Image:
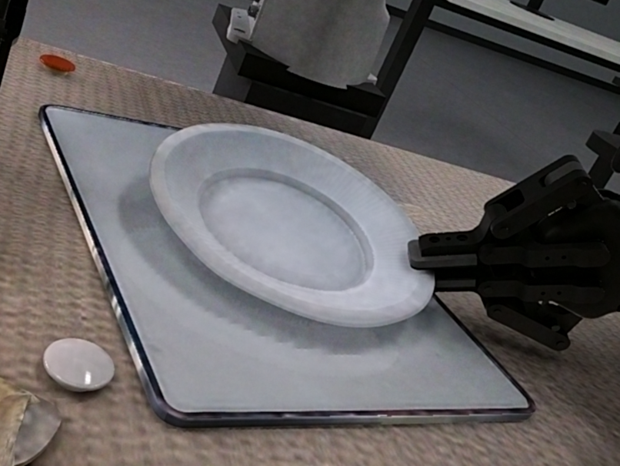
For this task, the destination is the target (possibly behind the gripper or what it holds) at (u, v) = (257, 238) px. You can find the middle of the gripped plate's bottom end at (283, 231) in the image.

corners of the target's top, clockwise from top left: (41, 105), (300, 153), (537, 410), (167, 416)
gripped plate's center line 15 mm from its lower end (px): (293, 212)
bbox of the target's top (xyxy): [41, 105, 537, 416]
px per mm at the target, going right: 1.6
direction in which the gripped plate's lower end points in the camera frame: [-0.35, 0.79, 0.50]
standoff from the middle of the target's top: 14.3 mm
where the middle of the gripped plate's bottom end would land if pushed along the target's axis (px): (274, 250)
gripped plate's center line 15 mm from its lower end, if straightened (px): (292, 210)
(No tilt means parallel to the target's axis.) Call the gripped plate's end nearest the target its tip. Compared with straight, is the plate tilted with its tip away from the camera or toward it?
It's tilted with its tip away from the camera.
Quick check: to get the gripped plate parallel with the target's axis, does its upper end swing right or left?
left
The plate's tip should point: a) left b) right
b
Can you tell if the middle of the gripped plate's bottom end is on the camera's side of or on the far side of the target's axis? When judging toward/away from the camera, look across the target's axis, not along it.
camera's side
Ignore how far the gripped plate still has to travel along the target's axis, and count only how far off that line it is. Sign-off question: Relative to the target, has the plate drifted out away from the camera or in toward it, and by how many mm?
In toward the camera, 6.1 mm
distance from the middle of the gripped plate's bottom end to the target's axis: 14.3 mm
